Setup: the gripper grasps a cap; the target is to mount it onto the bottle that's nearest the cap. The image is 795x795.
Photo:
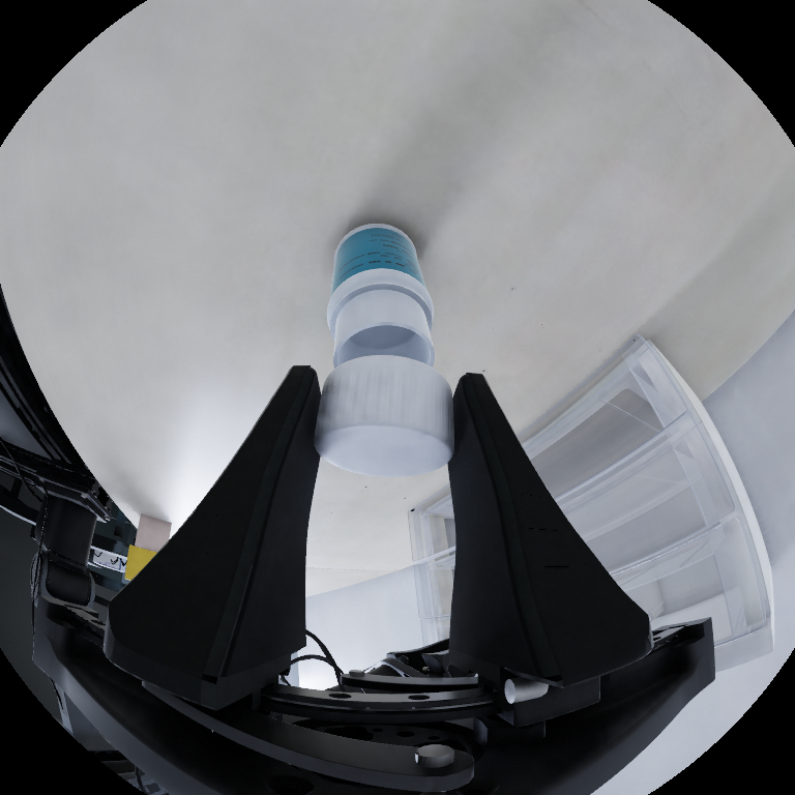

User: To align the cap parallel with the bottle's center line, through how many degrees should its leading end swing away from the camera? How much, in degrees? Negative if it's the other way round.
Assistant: 6

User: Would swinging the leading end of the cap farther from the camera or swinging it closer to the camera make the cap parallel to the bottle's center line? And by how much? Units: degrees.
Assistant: 6° farther

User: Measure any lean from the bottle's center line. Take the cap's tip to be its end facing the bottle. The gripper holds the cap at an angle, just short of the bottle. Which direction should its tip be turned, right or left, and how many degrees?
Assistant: Left, 8 degrees

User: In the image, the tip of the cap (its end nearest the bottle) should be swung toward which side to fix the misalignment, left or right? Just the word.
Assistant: left

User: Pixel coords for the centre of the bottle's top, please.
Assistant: [384, 362]

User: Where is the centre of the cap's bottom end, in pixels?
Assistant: [387, 395]

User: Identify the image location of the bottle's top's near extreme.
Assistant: [380, 321]

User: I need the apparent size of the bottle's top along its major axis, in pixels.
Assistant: 102

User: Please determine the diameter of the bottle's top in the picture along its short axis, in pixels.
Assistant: 72

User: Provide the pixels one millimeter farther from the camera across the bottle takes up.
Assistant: 2.3

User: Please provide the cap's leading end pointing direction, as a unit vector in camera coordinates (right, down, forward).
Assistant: [0.04, -0.84, 0.54]

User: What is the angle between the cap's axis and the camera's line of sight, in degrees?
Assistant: 57
